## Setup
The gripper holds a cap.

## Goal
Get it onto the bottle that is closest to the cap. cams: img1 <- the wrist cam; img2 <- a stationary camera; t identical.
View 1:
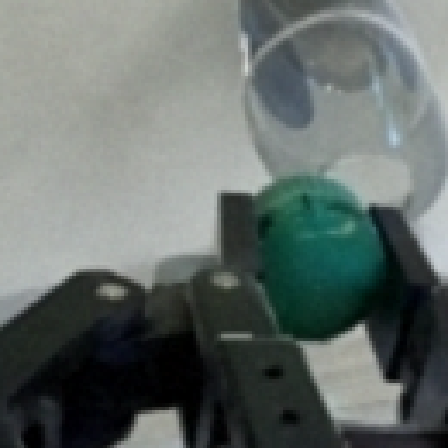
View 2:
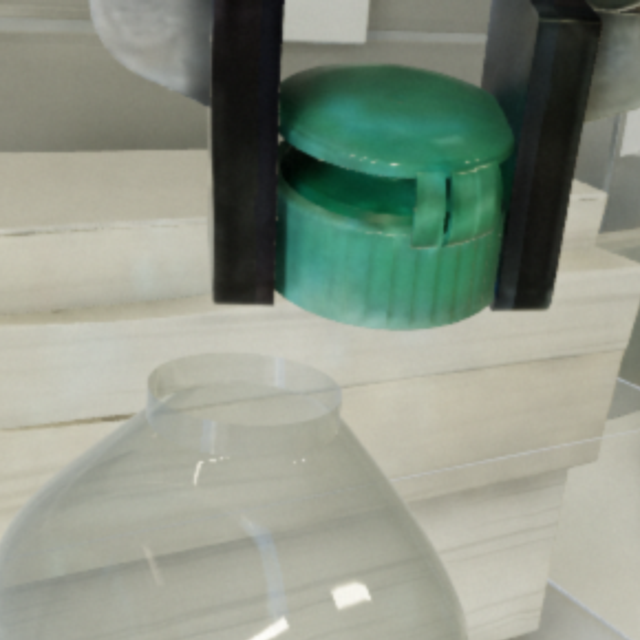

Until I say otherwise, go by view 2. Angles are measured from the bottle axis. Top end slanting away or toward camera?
toward

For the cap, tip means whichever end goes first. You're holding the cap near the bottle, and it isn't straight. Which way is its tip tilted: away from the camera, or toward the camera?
away

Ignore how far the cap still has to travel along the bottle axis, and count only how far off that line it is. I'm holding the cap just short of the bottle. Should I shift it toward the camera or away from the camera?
I should shift it toward the camera.

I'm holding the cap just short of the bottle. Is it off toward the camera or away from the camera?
It's off away from the camera.

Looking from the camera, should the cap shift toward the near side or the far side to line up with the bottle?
Near side

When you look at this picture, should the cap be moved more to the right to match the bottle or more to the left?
left

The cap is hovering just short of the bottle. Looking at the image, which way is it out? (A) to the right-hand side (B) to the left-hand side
A
